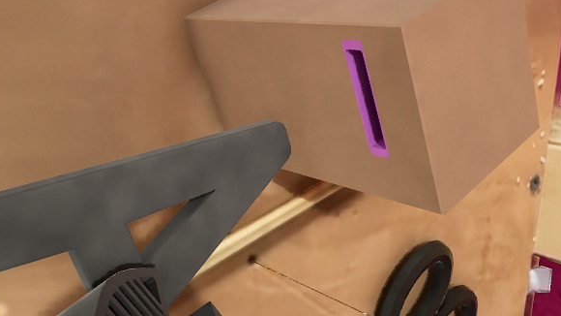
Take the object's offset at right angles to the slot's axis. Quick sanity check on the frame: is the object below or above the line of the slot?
Above

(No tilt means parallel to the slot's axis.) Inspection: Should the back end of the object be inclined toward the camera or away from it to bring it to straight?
The back end should be inclined 5° away from the camera.

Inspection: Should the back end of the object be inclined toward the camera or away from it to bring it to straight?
The back end should be inclined 5° away from the camera.

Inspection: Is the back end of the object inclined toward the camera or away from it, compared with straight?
The back end is inclined 5° toward the camera.

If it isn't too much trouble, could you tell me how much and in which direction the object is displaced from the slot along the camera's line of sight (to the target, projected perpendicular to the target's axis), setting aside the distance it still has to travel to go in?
1.0 mm away from the camera
